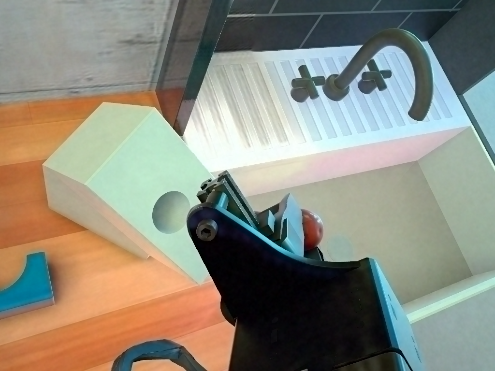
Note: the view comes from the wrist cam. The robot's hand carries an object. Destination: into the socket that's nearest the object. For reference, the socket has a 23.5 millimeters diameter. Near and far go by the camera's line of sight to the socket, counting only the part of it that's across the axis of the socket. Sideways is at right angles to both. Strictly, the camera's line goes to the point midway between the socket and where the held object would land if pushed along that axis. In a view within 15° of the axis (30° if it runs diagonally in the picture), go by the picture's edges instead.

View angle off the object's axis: 46°
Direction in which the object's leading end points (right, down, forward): [-0.79, -0.02, 0.61]
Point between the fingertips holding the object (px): (286, 229)

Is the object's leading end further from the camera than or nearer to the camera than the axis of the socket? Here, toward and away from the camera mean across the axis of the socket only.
Further

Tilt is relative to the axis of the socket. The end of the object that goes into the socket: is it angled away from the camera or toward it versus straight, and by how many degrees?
Toward the camera, 7°

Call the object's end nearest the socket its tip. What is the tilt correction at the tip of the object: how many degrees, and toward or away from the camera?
7° away from the camera
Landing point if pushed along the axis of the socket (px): (181, 214)
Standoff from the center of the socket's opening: 13.7 mm
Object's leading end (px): (196, 220)
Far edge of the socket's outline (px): (188, 219)
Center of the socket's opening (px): (171, 212)
